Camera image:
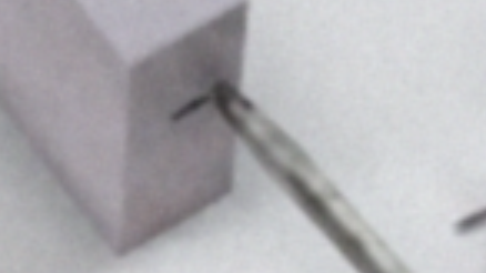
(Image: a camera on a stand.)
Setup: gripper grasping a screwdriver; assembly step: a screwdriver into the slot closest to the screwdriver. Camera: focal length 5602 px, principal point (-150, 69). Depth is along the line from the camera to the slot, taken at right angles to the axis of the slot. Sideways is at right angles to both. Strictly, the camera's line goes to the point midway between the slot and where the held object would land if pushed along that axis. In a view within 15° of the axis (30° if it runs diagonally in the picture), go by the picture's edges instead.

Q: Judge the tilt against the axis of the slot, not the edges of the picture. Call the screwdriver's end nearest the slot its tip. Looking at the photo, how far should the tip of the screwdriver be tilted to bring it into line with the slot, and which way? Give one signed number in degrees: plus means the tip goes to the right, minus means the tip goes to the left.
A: 3.8°
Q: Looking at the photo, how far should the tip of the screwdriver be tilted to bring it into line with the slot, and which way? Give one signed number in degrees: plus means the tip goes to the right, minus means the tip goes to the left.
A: 3.8°
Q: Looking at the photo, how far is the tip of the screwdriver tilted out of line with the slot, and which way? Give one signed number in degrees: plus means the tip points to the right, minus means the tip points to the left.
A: -3.8°
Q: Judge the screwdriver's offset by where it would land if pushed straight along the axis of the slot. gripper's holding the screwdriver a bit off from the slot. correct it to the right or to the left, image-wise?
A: to the left
